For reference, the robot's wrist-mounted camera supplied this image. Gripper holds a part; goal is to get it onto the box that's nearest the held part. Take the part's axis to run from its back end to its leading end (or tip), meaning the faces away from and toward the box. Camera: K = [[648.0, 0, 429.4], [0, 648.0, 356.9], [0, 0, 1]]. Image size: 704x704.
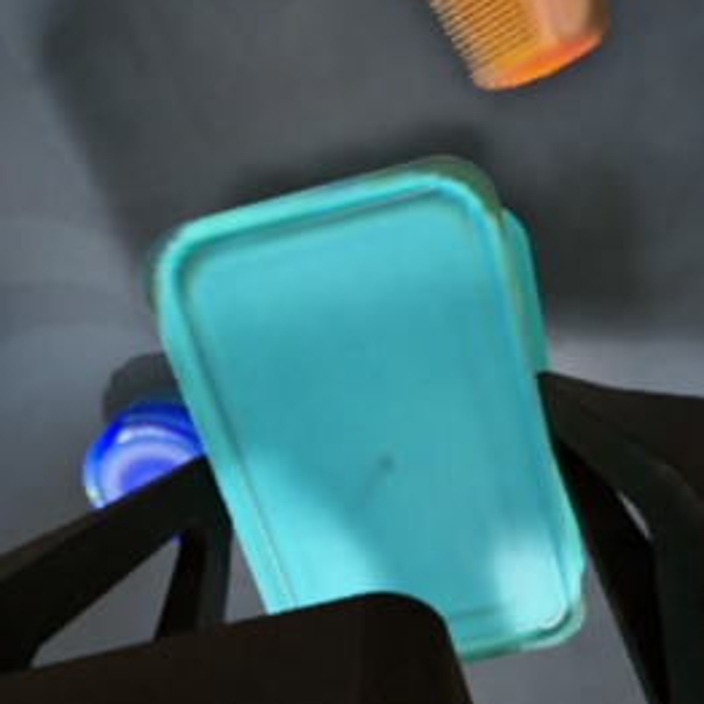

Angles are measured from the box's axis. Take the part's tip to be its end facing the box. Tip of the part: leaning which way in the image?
Right
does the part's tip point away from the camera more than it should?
yes
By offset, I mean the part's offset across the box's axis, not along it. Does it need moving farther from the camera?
Yes.
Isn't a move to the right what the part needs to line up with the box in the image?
Yes
